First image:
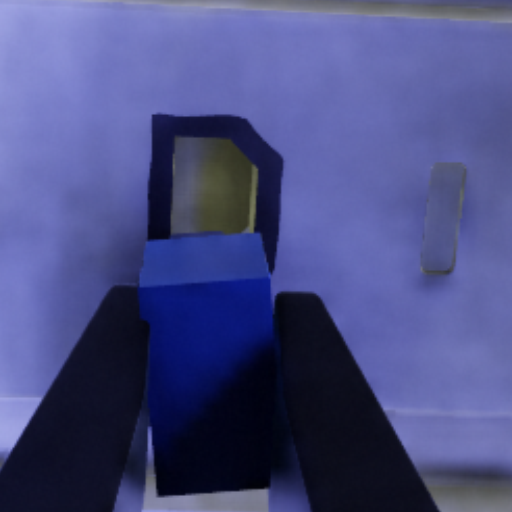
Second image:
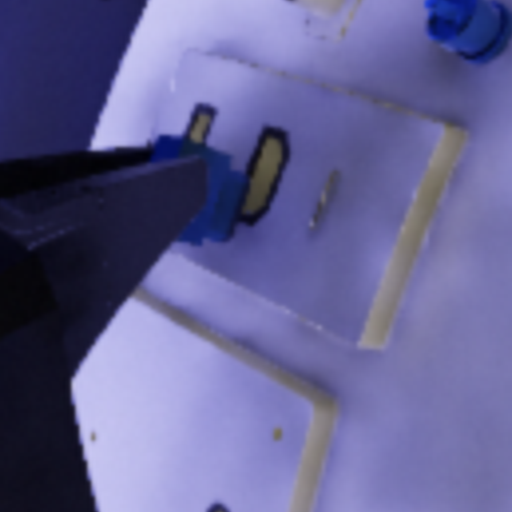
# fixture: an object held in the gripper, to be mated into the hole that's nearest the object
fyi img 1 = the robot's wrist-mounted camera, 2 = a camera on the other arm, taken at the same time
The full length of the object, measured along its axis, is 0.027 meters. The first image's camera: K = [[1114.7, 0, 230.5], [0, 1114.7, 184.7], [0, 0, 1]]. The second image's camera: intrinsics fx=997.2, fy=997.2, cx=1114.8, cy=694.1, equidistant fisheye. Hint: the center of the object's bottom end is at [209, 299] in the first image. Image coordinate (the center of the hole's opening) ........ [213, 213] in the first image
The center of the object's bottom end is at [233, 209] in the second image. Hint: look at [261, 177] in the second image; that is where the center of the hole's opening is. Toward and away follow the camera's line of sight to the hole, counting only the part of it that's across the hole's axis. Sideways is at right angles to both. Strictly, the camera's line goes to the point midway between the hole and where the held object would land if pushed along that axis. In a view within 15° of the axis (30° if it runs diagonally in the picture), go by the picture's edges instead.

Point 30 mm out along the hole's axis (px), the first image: [217, 319]
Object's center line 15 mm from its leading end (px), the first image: [211, 345]
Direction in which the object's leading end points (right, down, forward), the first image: [-0.03, -0.21, 0.98]
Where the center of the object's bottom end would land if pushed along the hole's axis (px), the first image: [209, 281]

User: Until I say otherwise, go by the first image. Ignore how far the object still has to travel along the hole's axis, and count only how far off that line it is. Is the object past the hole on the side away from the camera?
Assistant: Yes
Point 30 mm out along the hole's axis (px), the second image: [170, 155]
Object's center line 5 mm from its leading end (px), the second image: [218, 204]

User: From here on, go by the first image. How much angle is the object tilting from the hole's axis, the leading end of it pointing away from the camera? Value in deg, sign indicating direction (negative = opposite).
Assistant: +5

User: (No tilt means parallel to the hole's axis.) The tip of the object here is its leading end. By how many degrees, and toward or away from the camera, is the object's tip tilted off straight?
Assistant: 5 degrees, away from the camera.
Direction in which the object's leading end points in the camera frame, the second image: [-0.03, -0.14, 0.99]
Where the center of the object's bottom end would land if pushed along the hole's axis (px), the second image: [248, 212]
